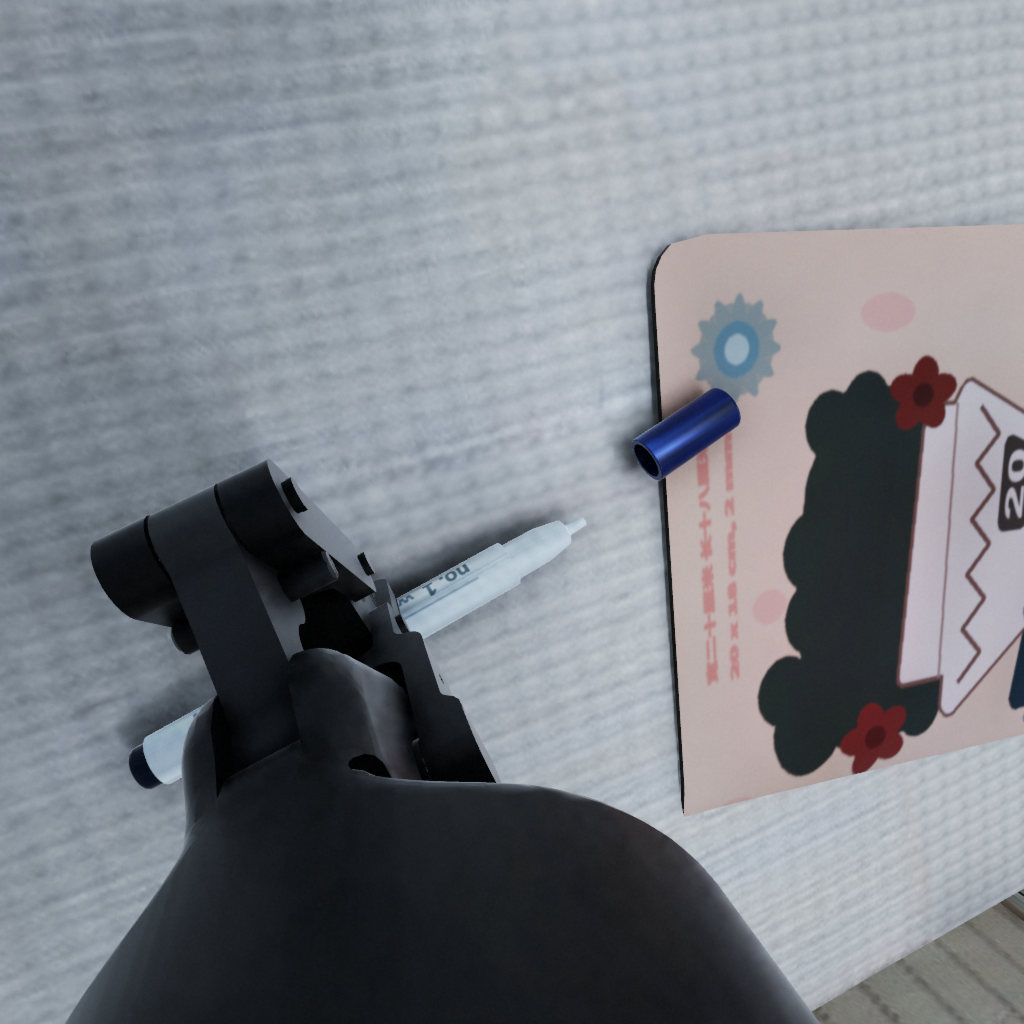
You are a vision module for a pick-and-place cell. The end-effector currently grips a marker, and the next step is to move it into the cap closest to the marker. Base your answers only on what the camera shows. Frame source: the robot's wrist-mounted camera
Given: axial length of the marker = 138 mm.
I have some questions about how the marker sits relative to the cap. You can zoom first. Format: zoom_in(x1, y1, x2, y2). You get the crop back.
zoom_in(450, 390, 680, 620)
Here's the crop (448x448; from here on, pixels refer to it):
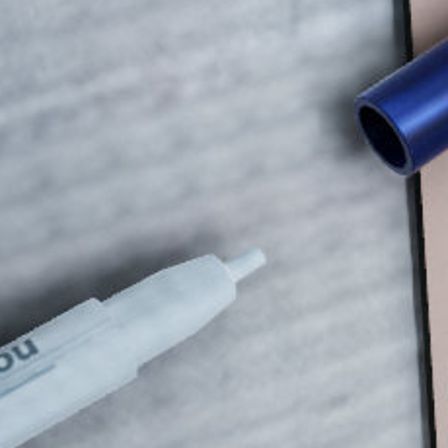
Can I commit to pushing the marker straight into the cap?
No. Swing the marker's back end 4.8° down in the image and 4.2° away from the camera, pivoting on its leading end. Shift the marker 5 mm up in the image and 3 mm towards the camera. Then push it straight in.
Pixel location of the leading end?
x=260, y=255
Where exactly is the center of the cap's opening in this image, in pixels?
x=382, y=137
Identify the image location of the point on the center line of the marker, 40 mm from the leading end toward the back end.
x=36, y=381
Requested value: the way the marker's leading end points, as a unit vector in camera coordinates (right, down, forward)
[0.86, -0.47, 0.21]
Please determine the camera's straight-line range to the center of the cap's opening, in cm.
20.8 cm
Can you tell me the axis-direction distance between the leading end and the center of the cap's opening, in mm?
26 mm
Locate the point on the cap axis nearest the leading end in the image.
x=247, y=228
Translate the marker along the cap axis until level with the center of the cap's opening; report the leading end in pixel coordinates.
x=394, y=164
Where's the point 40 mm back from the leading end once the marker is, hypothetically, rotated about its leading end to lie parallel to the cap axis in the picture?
x=46, y=401
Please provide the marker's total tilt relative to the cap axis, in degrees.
6.4°
